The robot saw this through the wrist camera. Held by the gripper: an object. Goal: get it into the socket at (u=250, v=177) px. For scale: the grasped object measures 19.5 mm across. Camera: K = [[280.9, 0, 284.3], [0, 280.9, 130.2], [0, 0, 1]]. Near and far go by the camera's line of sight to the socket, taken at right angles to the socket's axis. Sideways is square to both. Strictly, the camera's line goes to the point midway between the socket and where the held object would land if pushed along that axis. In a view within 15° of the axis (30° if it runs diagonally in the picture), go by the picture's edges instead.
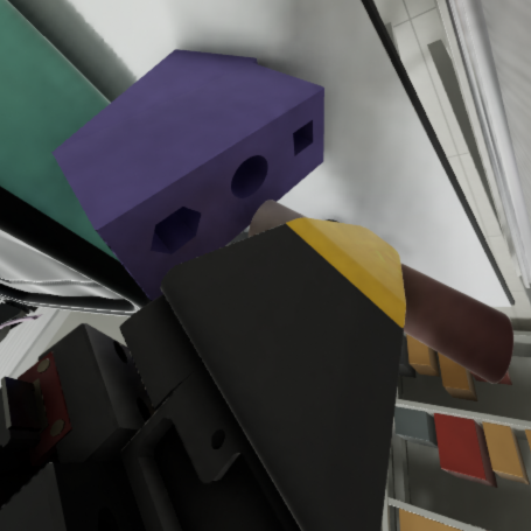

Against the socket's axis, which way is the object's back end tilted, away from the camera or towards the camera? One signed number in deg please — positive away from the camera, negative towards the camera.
9
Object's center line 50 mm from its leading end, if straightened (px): (362, 304)
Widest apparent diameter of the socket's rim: 49 px
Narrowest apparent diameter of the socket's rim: 29 px
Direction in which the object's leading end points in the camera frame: [-0.85, -0.31, 0.42]
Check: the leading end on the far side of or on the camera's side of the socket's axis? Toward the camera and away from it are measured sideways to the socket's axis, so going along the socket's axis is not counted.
Far side
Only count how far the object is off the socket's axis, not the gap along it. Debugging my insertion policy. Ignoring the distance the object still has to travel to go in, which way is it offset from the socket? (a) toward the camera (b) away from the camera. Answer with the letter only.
b
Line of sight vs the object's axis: 68°
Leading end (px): (260, 220)
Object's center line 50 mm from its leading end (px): (375, 281)
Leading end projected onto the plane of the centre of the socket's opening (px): (247, 209)
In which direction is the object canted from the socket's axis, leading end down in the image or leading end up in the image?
Down
